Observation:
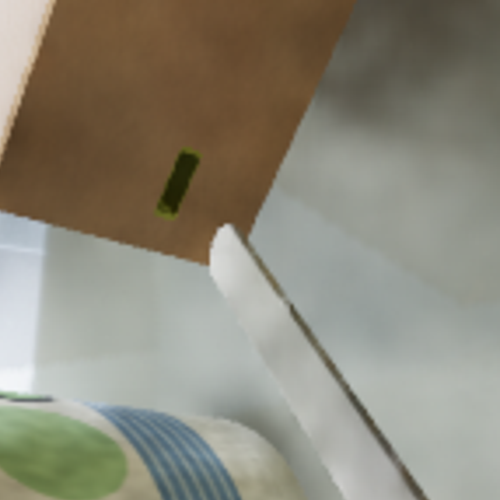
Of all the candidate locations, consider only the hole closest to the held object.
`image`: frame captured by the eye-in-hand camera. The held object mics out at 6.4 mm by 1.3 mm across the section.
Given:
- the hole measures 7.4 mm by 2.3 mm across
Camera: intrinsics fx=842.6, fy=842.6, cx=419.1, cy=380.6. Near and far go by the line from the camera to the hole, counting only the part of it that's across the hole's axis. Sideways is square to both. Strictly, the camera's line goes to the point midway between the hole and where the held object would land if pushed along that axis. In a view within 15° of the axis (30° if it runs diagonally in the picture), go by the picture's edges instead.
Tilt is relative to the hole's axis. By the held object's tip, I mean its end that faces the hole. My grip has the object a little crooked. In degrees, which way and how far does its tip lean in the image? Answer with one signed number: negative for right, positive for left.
-5°
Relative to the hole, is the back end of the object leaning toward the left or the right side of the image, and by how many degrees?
Toward the left side, 5 degrees
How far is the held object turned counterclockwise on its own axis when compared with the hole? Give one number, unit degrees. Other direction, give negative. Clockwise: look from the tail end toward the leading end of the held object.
5
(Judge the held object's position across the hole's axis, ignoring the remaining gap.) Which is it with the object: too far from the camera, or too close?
Too far from the camera, 5 mm.
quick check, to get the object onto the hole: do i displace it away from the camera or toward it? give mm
toward the camera, 5 mm
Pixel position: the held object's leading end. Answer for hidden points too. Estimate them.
[218, 240]
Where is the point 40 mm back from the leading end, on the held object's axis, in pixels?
[369, 475]
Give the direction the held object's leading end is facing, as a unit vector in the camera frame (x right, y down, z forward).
[-0.47, -0.59, 0.66]
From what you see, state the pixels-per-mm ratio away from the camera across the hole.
8.1
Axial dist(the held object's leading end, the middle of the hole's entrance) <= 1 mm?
no
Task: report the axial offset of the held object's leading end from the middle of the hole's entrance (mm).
6 mm
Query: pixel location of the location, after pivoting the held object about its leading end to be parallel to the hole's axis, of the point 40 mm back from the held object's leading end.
[411, 451]
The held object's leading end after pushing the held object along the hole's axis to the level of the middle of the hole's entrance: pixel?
[196, 217]
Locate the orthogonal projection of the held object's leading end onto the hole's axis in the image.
[199, 206]
